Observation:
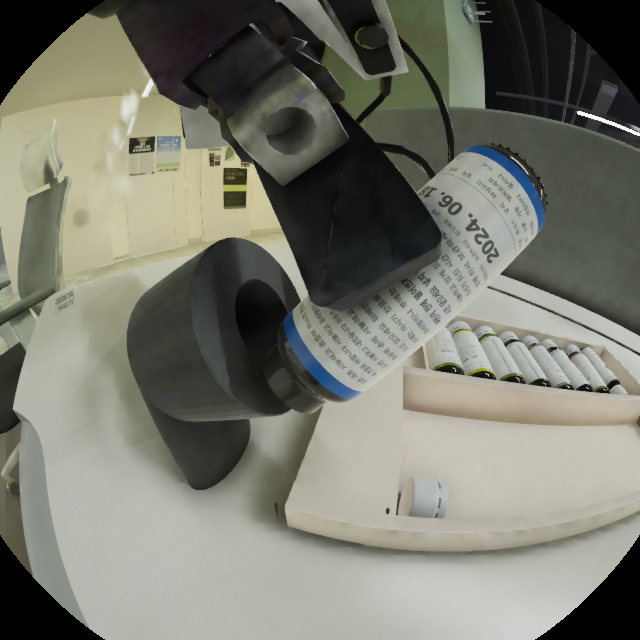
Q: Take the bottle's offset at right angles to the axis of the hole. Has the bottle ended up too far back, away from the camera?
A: No
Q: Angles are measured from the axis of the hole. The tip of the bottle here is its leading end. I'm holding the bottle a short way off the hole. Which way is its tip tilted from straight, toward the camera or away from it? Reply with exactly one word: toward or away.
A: toward
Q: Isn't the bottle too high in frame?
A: No
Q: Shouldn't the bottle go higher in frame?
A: Yes
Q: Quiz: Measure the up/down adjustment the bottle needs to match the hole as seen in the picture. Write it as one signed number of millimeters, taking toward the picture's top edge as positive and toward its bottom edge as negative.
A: +17 mm
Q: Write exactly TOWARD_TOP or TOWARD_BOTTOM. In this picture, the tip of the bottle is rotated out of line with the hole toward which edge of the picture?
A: TOWARD_BOTTOM
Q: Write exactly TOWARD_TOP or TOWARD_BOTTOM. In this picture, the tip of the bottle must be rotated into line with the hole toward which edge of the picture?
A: TOWARD_TOP
